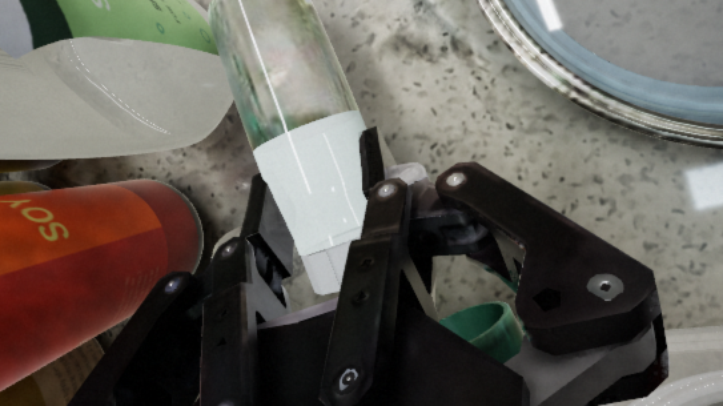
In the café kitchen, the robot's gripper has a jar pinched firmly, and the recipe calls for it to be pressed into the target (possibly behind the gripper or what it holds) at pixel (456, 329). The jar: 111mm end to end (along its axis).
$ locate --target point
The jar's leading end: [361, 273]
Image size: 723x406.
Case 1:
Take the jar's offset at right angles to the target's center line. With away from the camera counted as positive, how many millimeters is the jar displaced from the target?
-5.3 mm
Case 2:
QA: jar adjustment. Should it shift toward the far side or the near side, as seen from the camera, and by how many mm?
Far side, 5.3 mm
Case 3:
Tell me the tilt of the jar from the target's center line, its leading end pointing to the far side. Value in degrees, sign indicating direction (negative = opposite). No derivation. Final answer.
3
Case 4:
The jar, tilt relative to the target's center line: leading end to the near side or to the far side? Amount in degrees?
Far side, 3°
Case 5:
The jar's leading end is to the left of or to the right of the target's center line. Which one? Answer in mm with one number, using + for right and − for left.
-21.7
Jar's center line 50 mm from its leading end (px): [311, 146]
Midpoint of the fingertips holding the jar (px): [325, 170]
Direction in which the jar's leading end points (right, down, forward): [0.37, 0.93, -0.03]
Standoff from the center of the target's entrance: 34.5 mm
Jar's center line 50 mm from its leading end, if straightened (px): [300, 152]
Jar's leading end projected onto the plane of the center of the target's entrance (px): [405, 360]
